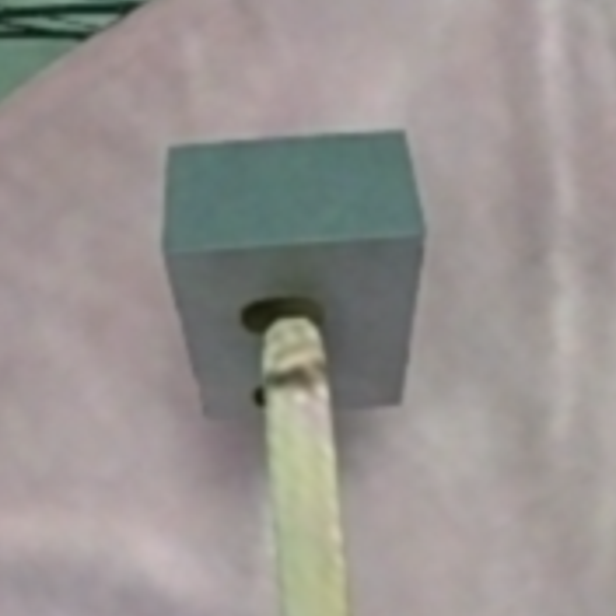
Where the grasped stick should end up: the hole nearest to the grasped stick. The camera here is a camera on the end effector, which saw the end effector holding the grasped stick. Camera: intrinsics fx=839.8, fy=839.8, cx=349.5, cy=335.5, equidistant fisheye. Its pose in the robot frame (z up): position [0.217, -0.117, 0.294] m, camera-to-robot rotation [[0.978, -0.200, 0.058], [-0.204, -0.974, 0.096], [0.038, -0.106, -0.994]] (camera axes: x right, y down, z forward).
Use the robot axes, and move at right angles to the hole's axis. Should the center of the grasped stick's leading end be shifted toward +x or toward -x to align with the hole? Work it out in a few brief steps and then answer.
Move to the right ≈ -2.3 mm, along [0.99, -0.12, -0.03]
Move away from the viewer ≈ 0.1 mm, along [-0.08, -0.45, -0.89]
x: -2.3 × 0.99 + 0.1 × -0.08 = -2.3 mm
=> -x

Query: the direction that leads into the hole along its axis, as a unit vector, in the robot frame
[0.10, 0.88, -0.46]

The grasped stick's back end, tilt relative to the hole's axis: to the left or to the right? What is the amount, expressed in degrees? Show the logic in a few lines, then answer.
Leading end at x=291, y=323
50 mm back along its center line: x=308, y=534
If it were straight, that would be at x=307, y=523
The difference has a component of 0.4 px to the right
At about 4.72 px/mm, that's 0.4 / 4.72 = 0.1 mm
Its back end leans asin(0.1 / 50) = 0° that way
=> 0°

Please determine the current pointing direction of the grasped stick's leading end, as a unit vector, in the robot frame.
[0.11, 0.95, -0.28]

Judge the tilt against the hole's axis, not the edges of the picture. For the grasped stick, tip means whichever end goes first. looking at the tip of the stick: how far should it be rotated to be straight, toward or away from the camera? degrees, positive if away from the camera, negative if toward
+11°

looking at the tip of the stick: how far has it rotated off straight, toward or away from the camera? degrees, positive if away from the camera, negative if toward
-11°
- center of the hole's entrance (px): x=281, y=316
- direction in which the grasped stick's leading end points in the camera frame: [-0.10, -0.92, 0.38]
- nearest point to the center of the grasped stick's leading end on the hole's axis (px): x=281, y=324
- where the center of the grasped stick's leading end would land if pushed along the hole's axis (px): x=290, y=314
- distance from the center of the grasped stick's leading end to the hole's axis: 2.3 mm
